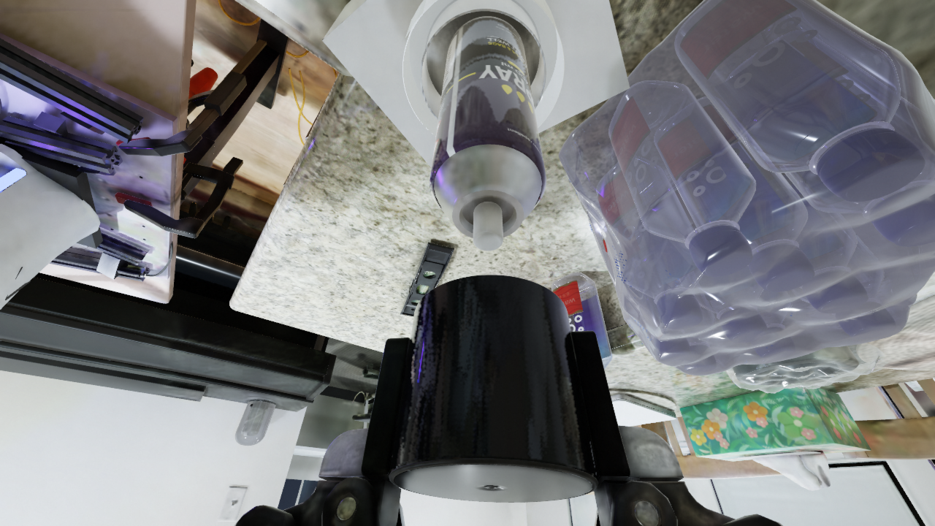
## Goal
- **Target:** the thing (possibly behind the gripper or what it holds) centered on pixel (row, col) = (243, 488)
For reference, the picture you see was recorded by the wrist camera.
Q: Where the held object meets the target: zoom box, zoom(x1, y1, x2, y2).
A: zoom(340, 140, 670, 470)
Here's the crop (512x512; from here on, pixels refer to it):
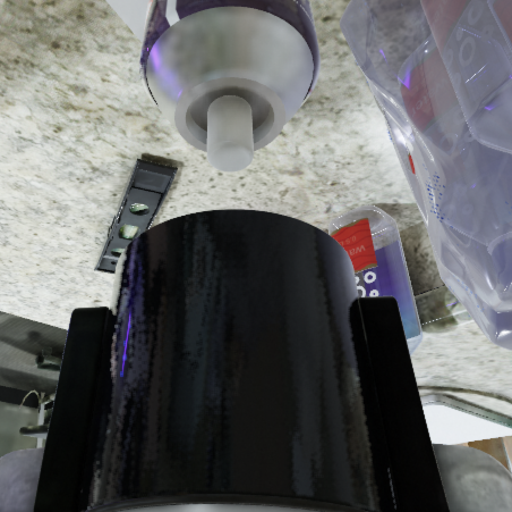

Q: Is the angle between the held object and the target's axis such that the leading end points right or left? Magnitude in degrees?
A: 0°

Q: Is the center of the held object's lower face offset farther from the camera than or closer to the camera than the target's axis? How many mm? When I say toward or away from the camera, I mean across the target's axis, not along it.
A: Farther, 3.2 mm

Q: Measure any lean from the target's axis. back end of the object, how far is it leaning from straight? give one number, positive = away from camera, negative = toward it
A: -6°

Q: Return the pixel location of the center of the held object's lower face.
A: (233, 284)

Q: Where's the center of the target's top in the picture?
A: (230, 159)

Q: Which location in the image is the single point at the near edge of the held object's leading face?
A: (232, 208)

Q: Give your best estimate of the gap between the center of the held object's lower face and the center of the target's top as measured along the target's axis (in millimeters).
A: 33.2 mm

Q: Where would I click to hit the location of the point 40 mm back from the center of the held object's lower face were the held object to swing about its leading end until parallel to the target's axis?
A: (236, 492)

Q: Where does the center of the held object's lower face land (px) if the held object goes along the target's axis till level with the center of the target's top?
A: (231, 167)

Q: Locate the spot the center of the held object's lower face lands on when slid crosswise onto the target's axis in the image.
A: (231, 278)

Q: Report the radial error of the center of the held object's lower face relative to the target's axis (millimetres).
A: 3.2 mm
